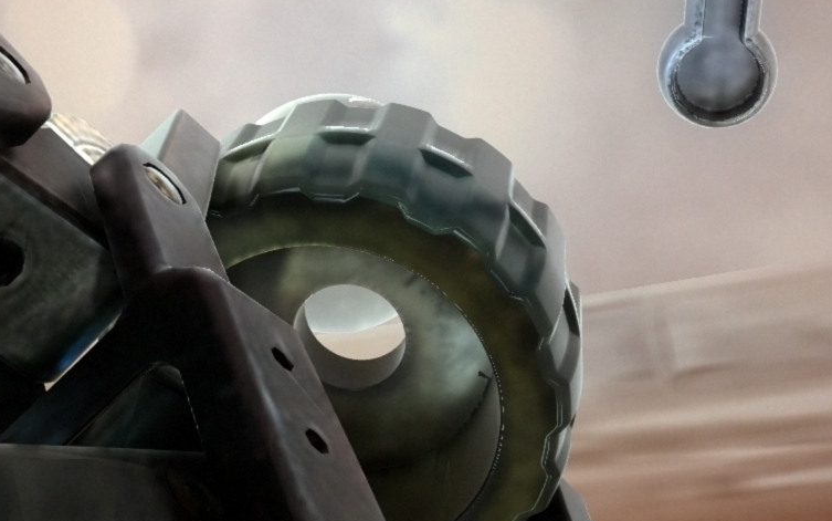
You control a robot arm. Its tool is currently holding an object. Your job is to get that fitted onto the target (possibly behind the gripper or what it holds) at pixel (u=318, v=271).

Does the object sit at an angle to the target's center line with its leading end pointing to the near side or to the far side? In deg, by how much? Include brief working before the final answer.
If it were straight, the object would be seen about 32° from end-on
It's seen about 25° from end-on
Its back end leans 32 - 25 = 7° to the near side, so its leading end points to the far side
So: 7° to the far side

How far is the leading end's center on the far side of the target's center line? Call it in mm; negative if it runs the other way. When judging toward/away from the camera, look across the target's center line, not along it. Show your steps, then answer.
Leading end at (358, 307), target at (318, 271)
Gap along the axis ≈ 5.8 mm
Pushed straight on, it lands at (363, 286)
Its miss has a component of 3.0 px to the far side
Scale that way ≈ 6.06 px/mm
Offset = 3.0 / 6.06 = 0.5 mm
So: 0.5

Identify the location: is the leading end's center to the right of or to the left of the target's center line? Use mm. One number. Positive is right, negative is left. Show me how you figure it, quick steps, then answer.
Leading end at (358, 307), target at (318, 271)
Gap along the axis ≈ 5.8 mm
Pushed straight on, it lands at (363, 286)
Its miss has a component of 47.3 px right
Scale that way ≈ 7.02 px/mm
Offset = 47.3 / 7.02 = 6.7 mm
So: 6.7

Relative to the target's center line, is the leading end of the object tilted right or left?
Right

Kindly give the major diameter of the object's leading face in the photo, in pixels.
438

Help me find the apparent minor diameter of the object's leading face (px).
397

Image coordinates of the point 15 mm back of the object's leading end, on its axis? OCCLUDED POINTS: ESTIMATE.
(343, 355)

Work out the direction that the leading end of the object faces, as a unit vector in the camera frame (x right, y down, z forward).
[0.16, -0.26, 0.95]

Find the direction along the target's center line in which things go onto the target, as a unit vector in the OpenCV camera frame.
[0.14, -0.39, 0.91]

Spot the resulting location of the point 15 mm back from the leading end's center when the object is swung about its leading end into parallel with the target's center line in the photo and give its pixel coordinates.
(345, 368)

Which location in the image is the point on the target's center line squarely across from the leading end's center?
(312, 292)
